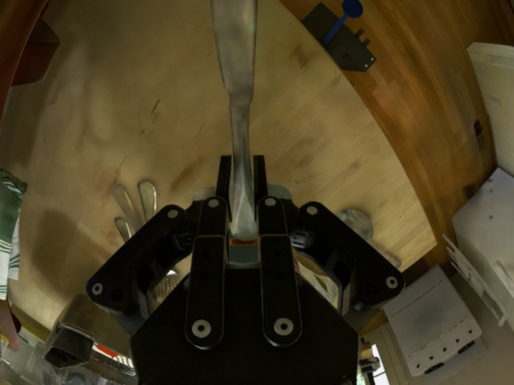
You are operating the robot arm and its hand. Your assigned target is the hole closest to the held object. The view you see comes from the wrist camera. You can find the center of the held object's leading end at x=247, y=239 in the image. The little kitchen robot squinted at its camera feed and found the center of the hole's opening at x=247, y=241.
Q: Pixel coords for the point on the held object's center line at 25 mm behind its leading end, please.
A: x=245, y=220
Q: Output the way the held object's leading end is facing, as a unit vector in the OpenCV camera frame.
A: [0.01, 0.75, 0.67]
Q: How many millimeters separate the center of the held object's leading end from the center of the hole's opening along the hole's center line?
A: 12.2 mm
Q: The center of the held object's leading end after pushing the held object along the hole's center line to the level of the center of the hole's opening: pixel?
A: x=247, y=249
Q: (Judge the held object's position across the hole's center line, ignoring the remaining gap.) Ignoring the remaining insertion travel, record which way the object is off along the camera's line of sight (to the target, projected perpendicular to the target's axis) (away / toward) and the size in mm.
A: Toward, 11.5 mm
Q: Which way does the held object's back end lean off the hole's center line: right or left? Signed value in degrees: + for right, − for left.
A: -1
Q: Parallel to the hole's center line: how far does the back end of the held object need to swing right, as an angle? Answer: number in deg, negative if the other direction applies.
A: 1
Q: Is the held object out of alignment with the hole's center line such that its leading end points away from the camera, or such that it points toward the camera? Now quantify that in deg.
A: away, 12°
